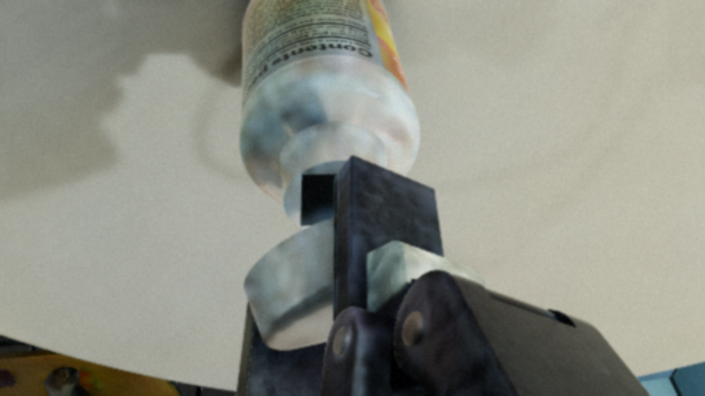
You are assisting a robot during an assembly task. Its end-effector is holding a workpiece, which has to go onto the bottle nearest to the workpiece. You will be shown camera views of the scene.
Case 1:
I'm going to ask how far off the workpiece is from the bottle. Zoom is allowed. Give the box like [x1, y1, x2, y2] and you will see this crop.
[140, 26, 510, 396]
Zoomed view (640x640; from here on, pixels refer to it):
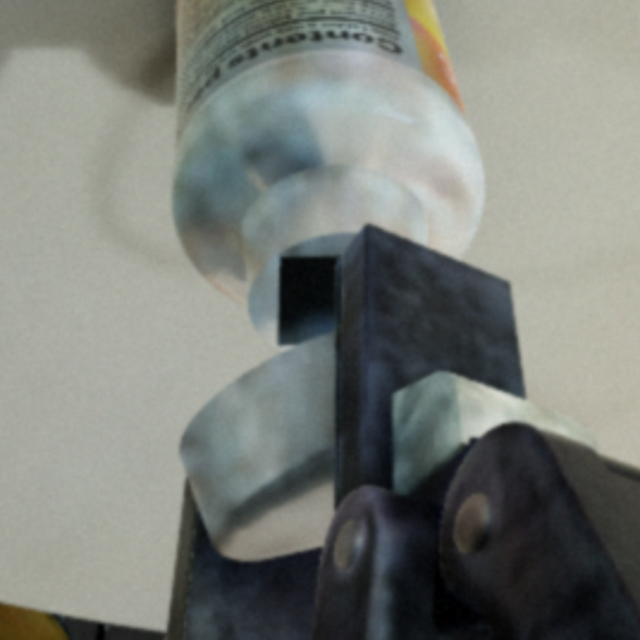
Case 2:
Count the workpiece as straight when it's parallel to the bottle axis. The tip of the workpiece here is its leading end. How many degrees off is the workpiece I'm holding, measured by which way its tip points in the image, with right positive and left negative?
-16°
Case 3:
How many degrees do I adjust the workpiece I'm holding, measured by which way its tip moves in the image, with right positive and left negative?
16°
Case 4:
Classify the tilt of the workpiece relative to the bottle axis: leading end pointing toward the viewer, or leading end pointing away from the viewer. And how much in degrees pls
16° toward
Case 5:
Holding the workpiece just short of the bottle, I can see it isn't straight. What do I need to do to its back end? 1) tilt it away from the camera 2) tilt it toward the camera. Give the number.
2
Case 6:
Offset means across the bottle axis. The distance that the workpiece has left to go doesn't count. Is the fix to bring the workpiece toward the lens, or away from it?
Away from the lens, 15.9 mm.
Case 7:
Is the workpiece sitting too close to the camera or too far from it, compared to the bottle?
Too close
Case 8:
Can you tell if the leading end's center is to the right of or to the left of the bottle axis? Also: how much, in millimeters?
4.6 mm left
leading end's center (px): (323, 403)
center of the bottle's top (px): (343, 302)
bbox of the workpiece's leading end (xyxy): [179, 316, 458, 478]
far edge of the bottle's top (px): (349, 363)
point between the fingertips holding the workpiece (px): (336, 359)
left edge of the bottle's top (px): (247, 313)
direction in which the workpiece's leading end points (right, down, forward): [-0.40, -0.81, 0.44]
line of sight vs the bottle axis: 47°
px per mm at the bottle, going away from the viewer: 4.2
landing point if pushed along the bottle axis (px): (305, 234)
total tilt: 23°
